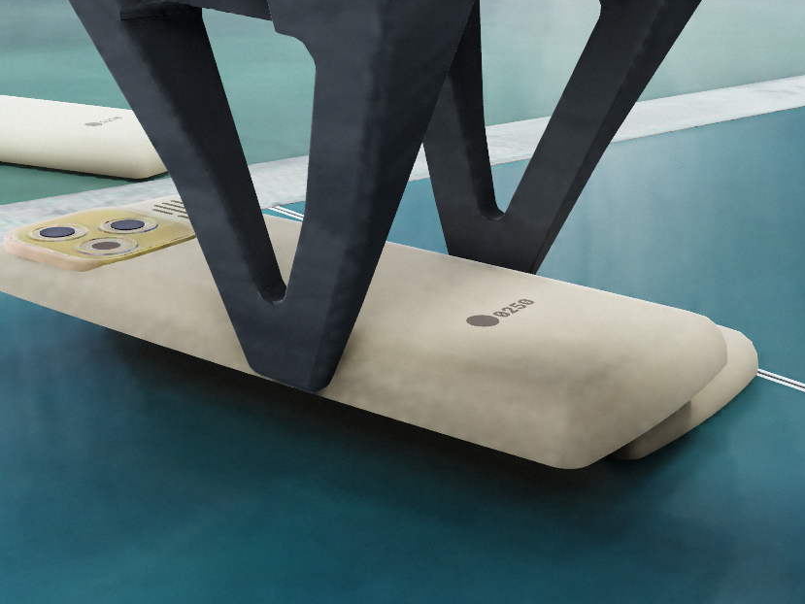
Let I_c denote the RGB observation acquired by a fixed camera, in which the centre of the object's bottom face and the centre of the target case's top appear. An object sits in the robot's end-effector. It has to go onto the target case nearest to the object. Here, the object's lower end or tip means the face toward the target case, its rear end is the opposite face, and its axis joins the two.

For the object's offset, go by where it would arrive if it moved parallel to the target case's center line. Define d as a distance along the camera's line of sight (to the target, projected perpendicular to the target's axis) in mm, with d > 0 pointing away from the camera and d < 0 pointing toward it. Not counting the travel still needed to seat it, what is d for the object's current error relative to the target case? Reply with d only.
-31

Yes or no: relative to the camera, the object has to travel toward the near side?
No

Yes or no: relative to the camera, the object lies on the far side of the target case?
No

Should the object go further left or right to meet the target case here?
right

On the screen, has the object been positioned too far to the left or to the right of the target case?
It has been positioned too far to the left.
